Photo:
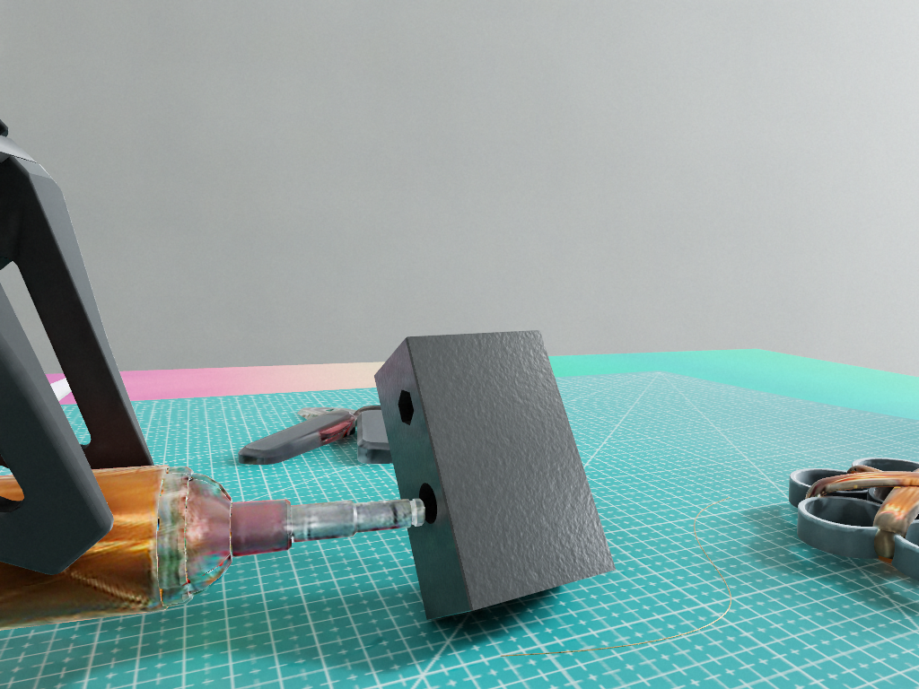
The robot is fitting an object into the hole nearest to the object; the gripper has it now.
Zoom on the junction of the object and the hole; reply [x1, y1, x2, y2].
[290, 440, 450, 600]
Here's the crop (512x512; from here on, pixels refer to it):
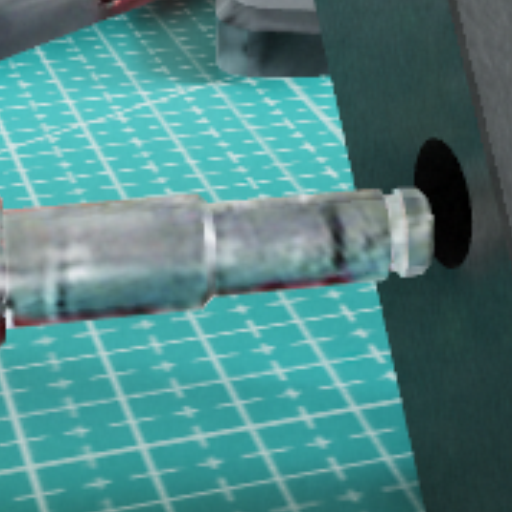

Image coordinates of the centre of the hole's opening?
(442, 203)

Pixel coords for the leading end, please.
(427, 230)

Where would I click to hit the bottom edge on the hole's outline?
(453, 268)

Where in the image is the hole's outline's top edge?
(431, 138)

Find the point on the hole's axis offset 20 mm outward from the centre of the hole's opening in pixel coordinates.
(198, 248)

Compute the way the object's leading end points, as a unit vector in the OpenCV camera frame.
[0.96, -0.02, 0.27]

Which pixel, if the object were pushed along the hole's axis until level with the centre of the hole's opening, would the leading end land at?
(442, 227)

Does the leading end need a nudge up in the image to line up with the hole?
Yes

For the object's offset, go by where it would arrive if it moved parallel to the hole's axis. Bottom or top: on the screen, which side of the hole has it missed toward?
bottom

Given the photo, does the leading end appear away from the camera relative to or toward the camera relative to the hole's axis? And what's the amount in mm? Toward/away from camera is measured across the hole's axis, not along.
1 mm away

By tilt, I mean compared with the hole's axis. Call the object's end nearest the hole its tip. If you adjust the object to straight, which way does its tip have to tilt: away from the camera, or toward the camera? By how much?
Away from the camera, 12 degrees

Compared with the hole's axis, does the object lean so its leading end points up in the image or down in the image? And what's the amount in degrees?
5° down

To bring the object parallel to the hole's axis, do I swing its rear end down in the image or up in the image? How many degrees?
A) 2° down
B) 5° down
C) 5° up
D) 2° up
B
